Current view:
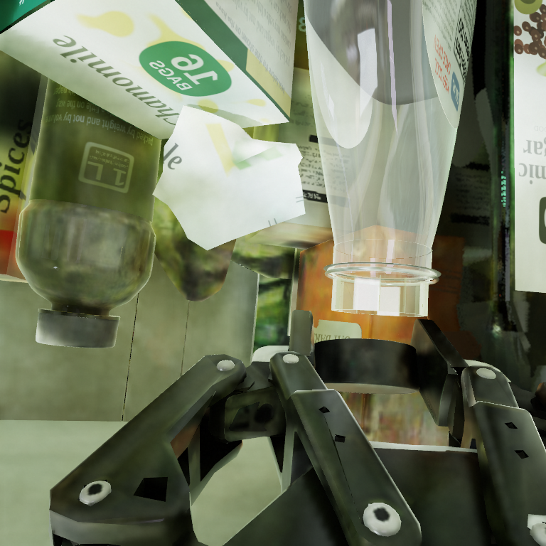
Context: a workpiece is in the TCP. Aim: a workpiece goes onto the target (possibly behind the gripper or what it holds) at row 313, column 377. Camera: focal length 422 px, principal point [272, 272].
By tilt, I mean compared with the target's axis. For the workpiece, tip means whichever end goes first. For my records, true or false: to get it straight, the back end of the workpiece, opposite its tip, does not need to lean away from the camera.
False
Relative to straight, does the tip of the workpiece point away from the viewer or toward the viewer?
away
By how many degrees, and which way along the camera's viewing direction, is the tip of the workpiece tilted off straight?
11.4° away from the camera
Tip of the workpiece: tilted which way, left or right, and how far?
4.4° to the left
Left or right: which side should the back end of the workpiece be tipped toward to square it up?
Left
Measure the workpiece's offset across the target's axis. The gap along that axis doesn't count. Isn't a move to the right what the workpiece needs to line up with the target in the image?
Yes
